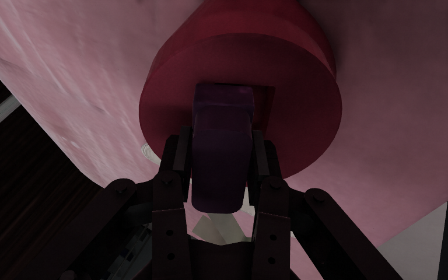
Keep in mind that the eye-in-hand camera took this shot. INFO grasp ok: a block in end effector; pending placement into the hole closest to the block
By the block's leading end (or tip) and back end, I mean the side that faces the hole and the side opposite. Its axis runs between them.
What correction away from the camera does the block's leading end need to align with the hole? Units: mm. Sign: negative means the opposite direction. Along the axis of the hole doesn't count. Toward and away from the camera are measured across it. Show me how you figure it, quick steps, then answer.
Leading end at (220, 130), hole at (239, 128)
Gap along the axis ≈ 7.0 mm
Pushed straight in, it lands at (220, 123)
Its miss has a component of 4.9 px toward the camera
Scale that way ≈ 1.18 px/mm
Offset = 4.9 / 1.18 = 4.2 mm
So: 4.2

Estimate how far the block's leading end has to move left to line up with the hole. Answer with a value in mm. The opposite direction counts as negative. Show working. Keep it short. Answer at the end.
Leading end at (220, 130), hole at (239, 128)
Gap along the axis ≈ 7.0 mm
Pushed straight in, it lands at (220, 123)
Its miss has a component of 18.5 px left
Scale that way ≈ 1.59 px/mm
Offset = 18.5 / 1.59 = 11.6 mm
So: -11.6

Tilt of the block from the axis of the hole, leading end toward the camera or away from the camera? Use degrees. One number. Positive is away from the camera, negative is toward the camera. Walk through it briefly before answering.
Leading end at (220, 130)
30 mm back along its center line: (219, 164)
If it were straight, that would be at (219, 168)
The difference has a component of 3.9 px toward the camera
At about 1.22 px/mm, that's 3.9 / 1.22 = 3.2 mm
Its back end leans asin(3.2 / 30) = 6° that way, so its leading end points away from the camera
So: 6

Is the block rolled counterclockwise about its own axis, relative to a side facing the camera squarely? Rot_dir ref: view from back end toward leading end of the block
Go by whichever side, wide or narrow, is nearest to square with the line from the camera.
No

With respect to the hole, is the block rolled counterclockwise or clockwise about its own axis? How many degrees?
0°

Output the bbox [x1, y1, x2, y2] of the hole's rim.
[209, 82, 276, 163]

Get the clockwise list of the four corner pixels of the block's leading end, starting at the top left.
(195, 83), (252, 86), (240, 169), (194, 166)

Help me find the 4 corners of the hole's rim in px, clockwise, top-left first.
(213, 82), (276, 86), (258, 163), (209, 161)

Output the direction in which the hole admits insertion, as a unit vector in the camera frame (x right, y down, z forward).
[0.01, -0.70, 0.71]

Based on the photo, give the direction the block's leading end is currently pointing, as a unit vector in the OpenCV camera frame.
[0.00, -0.62, 0.78]

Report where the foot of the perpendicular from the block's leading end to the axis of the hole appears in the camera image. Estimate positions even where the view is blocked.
(239, 135)

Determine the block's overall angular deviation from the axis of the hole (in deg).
6°
